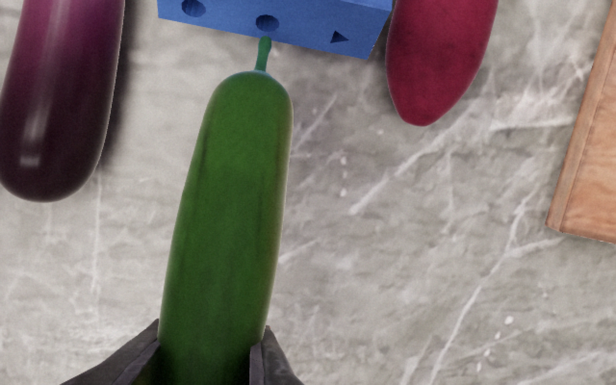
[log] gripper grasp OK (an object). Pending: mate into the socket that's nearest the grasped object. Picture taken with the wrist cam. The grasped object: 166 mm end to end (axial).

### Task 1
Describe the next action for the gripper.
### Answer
Tilt the object's back end 15° further from the camera, pivoting on its leading end. Move the object 4.9 mm nearer to the camera. Then slide it straight in.
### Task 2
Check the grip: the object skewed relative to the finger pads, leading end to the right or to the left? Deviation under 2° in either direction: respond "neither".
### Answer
right
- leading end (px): (265, 40)
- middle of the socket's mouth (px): (267, 23)
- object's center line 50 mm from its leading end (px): (247, 140)
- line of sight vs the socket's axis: 50°
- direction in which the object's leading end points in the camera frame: [0.06, -0.78, 0.62]
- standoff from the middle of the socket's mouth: 3.7 mm
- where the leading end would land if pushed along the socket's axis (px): (266, 32)
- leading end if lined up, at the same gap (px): (265, 31)
